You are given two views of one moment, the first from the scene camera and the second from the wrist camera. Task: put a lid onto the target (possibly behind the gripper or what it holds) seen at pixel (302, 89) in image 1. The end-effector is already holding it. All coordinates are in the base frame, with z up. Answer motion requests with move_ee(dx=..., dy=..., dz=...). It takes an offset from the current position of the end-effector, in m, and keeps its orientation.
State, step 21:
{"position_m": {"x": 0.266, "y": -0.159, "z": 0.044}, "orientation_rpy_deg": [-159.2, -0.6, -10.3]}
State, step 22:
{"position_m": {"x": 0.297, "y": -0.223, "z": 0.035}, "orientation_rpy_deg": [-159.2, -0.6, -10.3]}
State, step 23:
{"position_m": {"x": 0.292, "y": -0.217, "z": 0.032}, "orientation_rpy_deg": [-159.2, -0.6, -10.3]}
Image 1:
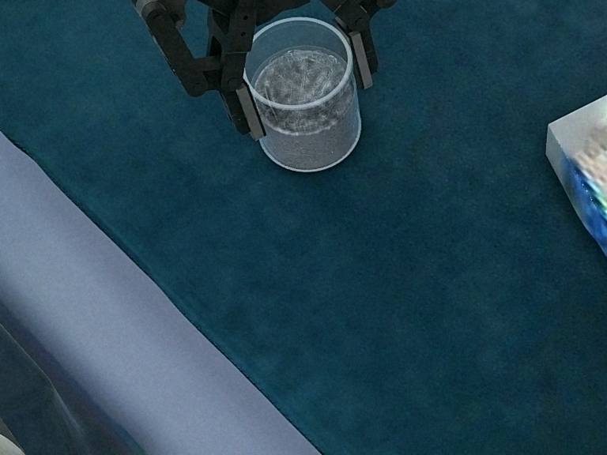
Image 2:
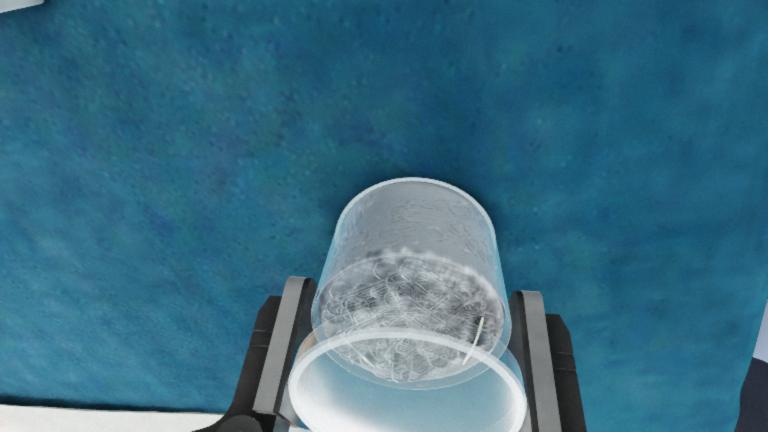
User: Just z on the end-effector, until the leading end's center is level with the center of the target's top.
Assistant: move_ee(dx=0.000, dy=0.000, dz=-0.015)

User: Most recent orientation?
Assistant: [-159.2, -0.6, -10.3]

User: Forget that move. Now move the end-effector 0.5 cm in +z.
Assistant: move_ee(dx=0.000, dy=0.000, dz=0.005)
